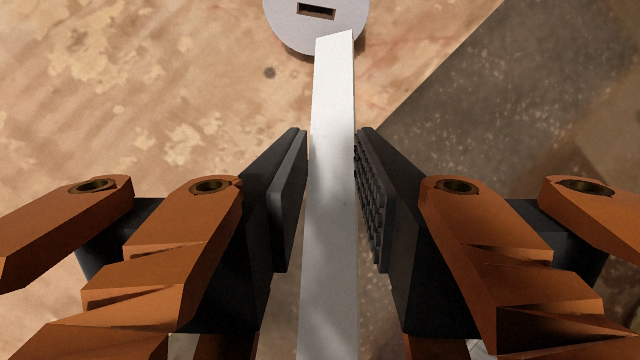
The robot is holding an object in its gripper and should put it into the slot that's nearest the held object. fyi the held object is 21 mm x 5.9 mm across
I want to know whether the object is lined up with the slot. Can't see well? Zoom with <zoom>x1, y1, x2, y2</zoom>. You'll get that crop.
<zoom>260, 0, 440, 180</zoom>
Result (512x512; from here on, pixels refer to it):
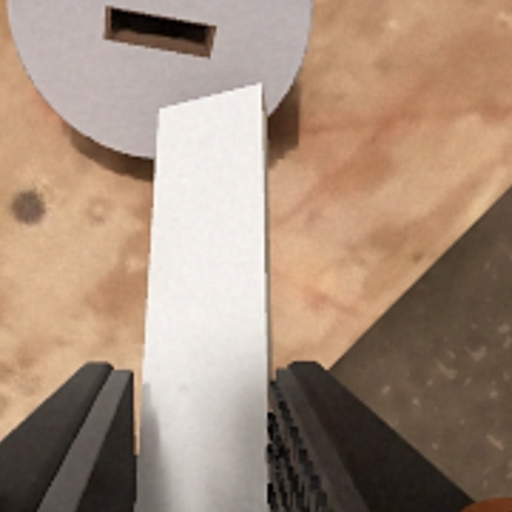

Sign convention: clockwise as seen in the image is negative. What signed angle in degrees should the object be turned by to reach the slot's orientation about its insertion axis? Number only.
-26

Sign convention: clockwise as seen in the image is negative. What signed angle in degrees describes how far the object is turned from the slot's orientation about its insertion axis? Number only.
26

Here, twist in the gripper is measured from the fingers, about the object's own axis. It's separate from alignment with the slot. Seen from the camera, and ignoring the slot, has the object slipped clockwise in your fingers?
No

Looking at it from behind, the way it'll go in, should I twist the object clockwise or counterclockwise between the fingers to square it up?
clockwise

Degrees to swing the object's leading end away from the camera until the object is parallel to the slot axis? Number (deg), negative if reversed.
1

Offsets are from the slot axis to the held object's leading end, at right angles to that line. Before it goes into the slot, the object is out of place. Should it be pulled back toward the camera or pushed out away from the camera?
Pushed out

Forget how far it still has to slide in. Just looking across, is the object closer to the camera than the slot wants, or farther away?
closer

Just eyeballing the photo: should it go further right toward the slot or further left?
It should go further left.

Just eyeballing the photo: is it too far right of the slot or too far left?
It's too far right.

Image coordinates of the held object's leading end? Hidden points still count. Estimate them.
(213, 109)

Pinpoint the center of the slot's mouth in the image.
(159, 32)

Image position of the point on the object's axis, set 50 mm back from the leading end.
(208, 308)

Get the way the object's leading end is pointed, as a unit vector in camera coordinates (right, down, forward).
[0.04, -0.92, 0.40]

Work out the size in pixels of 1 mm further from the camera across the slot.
4.6

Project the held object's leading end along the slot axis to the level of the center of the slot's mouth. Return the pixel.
(215, 25)

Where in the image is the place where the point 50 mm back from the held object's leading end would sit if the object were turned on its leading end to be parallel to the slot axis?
(206, 304)
